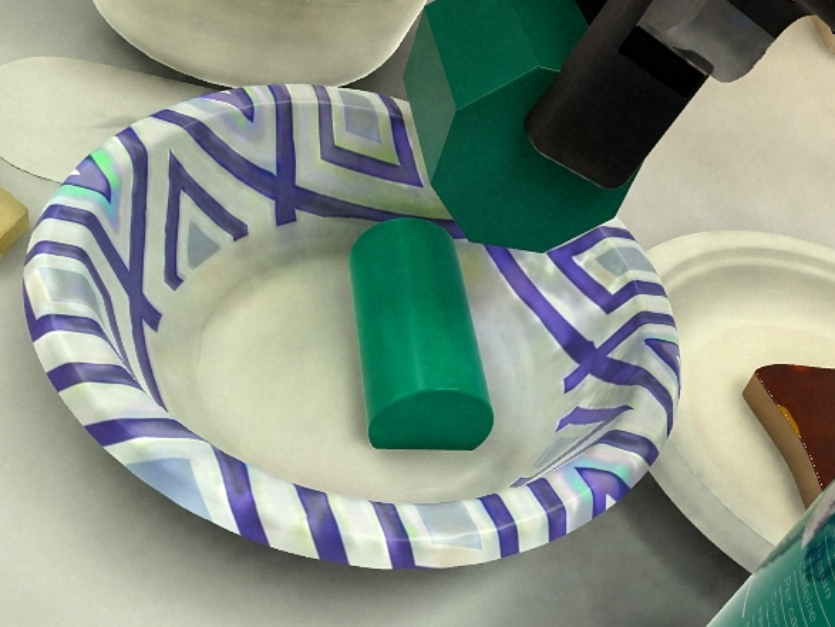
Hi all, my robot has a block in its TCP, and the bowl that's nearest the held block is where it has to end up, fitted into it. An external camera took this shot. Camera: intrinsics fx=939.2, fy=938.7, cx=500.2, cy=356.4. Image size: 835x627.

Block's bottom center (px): (487,189)
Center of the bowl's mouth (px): (387,273)
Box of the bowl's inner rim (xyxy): [86, 113, 640, 501]
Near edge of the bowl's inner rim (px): (313,488)
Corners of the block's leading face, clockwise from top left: (430,130), (508,145), (549,255), (461,242)
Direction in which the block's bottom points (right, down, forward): [-0.33, 0.70, 0.63]
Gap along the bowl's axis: 31 mm
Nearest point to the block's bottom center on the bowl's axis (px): (414,166)
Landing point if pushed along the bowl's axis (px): (452,294)
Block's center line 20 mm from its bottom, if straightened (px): (513,109)
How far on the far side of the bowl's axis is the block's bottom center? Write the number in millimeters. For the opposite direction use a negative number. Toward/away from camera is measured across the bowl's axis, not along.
0
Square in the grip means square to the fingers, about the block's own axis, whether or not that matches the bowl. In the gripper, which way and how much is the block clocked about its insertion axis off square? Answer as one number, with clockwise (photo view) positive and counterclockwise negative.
2°
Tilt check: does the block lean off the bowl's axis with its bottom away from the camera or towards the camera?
Towards
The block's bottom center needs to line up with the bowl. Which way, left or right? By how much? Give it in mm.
16 mm left
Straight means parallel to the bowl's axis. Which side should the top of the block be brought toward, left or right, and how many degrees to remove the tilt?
Left, 3°
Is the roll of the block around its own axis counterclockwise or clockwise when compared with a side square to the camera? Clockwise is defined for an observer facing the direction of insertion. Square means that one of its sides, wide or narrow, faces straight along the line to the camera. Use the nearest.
Counterclockwise
